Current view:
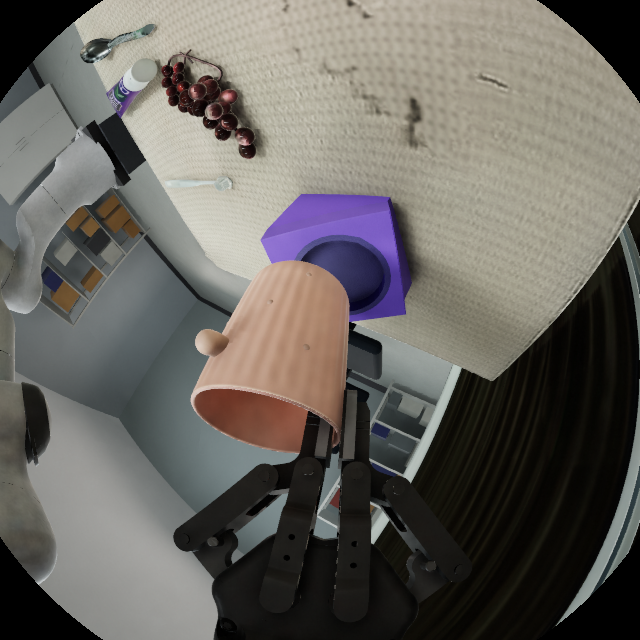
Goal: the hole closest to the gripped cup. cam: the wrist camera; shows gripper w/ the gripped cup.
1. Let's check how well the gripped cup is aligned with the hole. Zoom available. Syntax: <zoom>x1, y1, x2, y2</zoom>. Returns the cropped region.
<zoom>170, 130, 510, 470</zoom>
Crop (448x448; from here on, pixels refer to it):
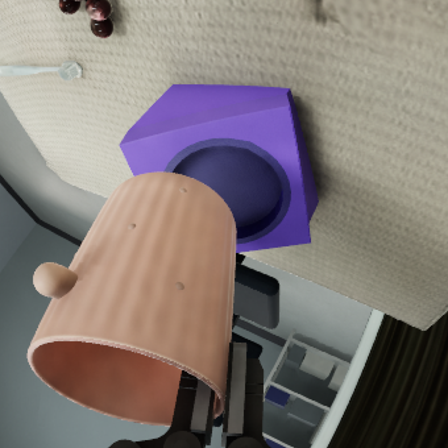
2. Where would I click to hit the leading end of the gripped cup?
[169, 227]
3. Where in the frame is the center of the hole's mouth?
[224, 196]
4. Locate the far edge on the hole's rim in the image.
[214, 238]
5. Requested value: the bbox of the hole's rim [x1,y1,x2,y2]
[166, 145, 283, 239]
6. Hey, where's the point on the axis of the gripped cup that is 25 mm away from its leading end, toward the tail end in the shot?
[159, 259]
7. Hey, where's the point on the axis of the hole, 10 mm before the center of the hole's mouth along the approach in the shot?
[223, 205]
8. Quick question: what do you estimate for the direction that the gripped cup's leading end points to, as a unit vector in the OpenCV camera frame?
[0.13, -0.69, 0.71]
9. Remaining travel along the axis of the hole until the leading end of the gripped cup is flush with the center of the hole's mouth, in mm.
52 mm
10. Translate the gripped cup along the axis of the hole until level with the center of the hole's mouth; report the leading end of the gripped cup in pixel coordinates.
[183, 176]
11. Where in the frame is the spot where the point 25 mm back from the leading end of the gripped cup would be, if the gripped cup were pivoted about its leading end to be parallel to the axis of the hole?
[160, 260]
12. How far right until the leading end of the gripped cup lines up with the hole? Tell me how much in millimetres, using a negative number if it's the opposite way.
30
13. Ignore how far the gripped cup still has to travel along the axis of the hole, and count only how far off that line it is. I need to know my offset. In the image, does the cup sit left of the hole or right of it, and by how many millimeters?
Left of it, 30 mm
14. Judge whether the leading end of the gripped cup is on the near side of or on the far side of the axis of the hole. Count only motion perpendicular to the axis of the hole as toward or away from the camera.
Near side
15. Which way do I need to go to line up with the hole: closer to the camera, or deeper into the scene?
Deeper into the scene.
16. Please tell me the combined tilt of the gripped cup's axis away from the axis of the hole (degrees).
0.9
